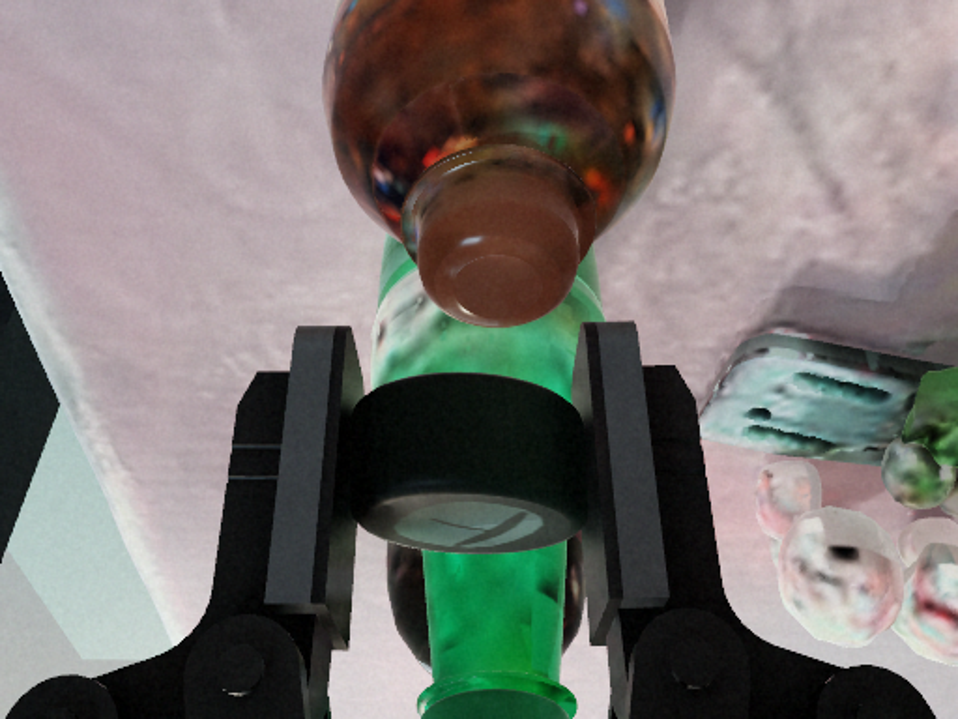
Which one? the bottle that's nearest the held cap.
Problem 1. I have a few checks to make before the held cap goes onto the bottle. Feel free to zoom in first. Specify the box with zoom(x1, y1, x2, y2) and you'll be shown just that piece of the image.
zoom(220, 80, 770, 630)
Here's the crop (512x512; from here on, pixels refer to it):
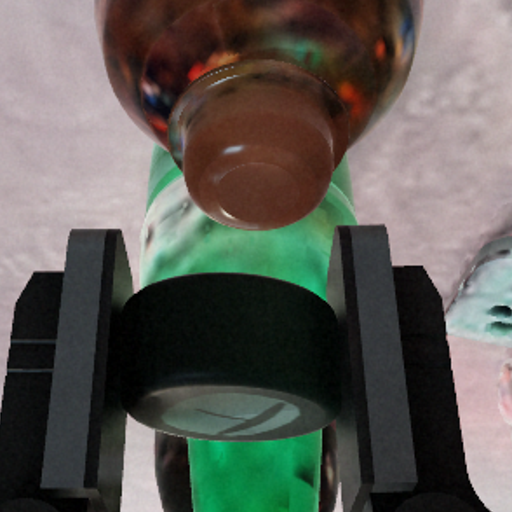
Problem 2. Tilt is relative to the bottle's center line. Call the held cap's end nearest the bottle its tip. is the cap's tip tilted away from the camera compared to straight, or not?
no
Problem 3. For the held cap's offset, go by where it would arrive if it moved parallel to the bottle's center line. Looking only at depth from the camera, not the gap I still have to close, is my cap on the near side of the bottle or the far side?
It's on the near side.
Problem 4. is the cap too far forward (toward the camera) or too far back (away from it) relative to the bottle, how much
too far forward, 4.5 mm
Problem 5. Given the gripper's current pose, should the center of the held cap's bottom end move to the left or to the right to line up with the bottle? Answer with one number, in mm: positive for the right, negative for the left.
4.4
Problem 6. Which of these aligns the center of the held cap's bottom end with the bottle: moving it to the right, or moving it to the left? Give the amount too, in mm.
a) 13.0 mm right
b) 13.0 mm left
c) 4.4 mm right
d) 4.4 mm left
c
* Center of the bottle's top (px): [258, 193]
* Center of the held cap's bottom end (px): [229, 311]
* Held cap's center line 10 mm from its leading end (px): [229, 377]
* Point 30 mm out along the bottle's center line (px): [258, 335]
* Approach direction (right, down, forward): [0.01, -0.74, 0.67]
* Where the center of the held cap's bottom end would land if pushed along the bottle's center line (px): [232, 173]
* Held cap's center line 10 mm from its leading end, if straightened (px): [228, 368]
